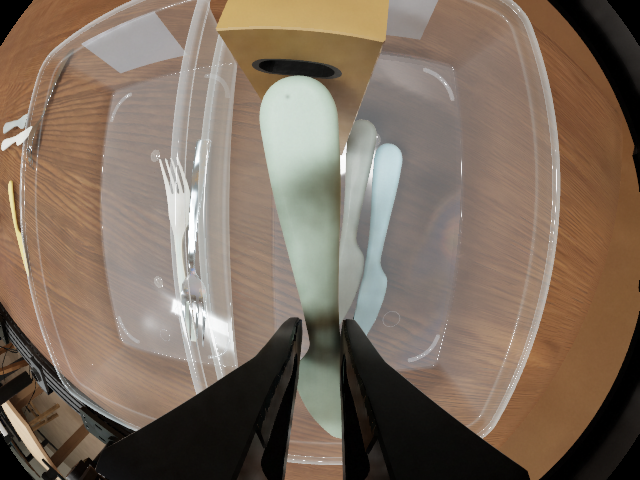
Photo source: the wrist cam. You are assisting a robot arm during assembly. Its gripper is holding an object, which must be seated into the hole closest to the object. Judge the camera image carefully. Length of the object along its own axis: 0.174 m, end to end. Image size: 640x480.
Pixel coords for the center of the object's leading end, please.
(292, 76)

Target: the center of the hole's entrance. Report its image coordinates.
(295, 68)

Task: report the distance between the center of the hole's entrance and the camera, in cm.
8.3 cm

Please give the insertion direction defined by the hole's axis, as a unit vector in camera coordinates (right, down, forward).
[0.16, -0.98, -0.14]

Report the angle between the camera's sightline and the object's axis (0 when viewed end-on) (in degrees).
72

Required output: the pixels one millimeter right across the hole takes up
3.3

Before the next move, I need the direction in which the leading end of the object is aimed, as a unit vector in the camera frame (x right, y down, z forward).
[-0.11, -0.94, -0.33]

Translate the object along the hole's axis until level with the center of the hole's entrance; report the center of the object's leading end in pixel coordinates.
(295, 65)

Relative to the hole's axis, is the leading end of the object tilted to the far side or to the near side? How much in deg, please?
8° to the near side

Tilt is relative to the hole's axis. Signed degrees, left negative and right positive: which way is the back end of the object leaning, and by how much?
+17°

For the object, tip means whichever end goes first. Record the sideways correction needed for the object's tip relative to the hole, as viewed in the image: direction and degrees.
Right, 17°

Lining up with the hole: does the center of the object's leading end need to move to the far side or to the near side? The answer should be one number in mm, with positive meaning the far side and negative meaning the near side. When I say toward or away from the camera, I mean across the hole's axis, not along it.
2.1

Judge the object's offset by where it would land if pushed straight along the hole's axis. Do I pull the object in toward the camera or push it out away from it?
Push it out away from the camera, 2.1 mm.
